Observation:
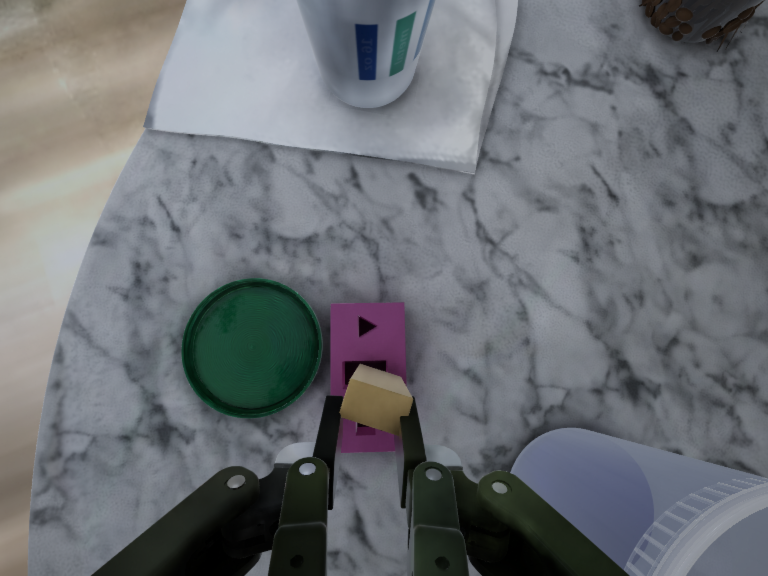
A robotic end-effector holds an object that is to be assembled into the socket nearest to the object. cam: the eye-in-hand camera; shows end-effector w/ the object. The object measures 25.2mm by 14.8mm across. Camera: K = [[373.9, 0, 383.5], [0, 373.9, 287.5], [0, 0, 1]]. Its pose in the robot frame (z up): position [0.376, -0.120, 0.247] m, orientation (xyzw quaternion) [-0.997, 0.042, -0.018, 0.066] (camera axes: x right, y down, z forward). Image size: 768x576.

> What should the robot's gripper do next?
Twist the object 18.6 degrees anticlockwise, as seen from its back end. Move the object 6.8 mm to the left and 4.3 mm toward the top of the picture. Then slide it straight in.

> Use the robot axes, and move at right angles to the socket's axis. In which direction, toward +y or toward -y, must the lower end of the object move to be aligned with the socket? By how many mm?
4.8 mm +y

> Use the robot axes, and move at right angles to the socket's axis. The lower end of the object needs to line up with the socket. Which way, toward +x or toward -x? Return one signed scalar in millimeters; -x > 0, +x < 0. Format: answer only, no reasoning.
6.4

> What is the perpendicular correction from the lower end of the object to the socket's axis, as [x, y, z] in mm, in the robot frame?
[-6.4, 4.8, 0.0]

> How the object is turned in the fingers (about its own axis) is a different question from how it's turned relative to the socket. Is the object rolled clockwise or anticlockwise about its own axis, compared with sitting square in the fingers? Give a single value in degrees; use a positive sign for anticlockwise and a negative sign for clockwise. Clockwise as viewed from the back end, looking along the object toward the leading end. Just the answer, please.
-15.3

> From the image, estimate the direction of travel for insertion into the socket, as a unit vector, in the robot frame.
[0.00, 0.00, -1.00]

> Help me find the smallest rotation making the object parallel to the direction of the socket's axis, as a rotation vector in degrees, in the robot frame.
[0, 1, 0]
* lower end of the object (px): (376, 382)
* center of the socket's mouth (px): (364, 374)
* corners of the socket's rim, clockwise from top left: (342, 361), (387, 360), (387, 388), (342, 389)
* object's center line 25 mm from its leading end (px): (376, 388)
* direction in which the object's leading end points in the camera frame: [-0.02, 0.13, 0.99]
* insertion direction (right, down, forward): [-0.03, 0.13, 0.99]

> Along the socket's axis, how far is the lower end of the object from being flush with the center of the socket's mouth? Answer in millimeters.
Hard to tell when looking along the axis: roughly 0 to 22 mm. A look from the side would settle it.
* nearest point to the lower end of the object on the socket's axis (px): (364, 375)
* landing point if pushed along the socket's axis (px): (376, 382)
